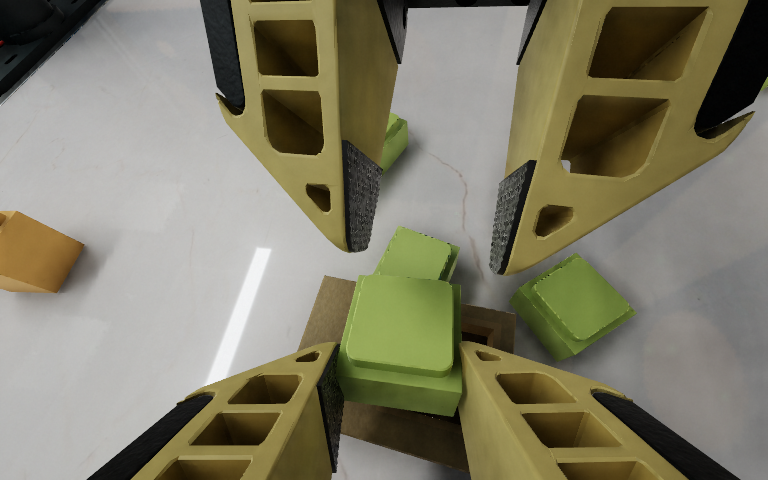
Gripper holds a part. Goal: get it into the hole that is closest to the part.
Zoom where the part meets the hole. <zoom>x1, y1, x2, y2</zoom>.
<zoom>270, 180, 570, 480</zoom>
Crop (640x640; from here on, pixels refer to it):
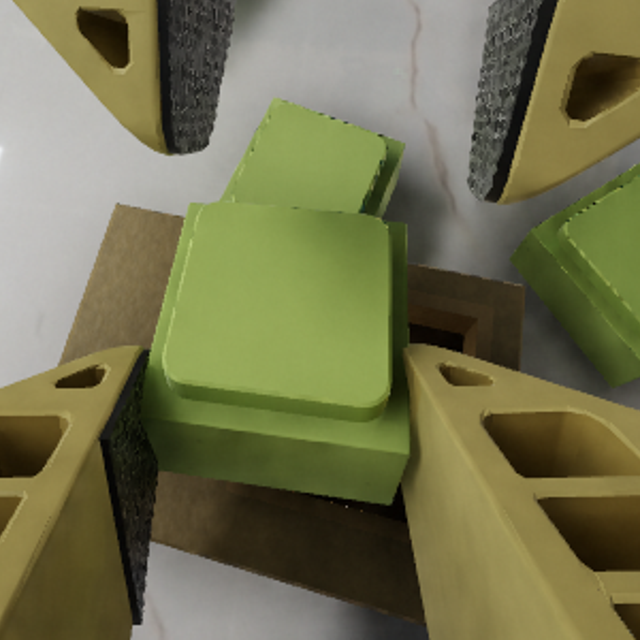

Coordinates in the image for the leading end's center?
(283, 373)

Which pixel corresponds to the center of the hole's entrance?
(365, 395)

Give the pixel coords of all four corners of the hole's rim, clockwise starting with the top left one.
(288, 277), (478, 318), (458, 538), (243, 477)

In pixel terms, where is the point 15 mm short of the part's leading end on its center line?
(283, 324)

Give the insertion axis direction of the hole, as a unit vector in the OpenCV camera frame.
[0.11, 0.48, 0.87]

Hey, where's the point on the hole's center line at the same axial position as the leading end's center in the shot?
(368, 385)

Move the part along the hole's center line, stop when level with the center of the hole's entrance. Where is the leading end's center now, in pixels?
(287, 384)

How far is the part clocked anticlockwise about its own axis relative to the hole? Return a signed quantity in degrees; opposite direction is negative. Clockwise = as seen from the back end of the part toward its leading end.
+7

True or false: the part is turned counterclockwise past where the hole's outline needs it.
True

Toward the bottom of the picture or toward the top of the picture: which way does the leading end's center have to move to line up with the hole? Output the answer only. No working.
down

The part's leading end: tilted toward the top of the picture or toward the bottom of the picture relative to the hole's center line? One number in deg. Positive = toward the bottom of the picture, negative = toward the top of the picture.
+16

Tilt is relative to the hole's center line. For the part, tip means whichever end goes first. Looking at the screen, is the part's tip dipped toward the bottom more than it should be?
Yes

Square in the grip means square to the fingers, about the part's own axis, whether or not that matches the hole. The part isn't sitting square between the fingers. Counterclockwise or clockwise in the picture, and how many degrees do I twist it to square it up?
Counterclockwise, 8°

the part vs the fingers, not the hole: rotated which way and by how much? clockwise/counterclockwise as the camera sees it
clockwise, 8°

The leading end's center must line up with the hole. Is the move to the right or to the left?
right

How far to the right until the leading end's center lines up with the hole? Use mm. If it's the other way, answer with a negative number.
+12
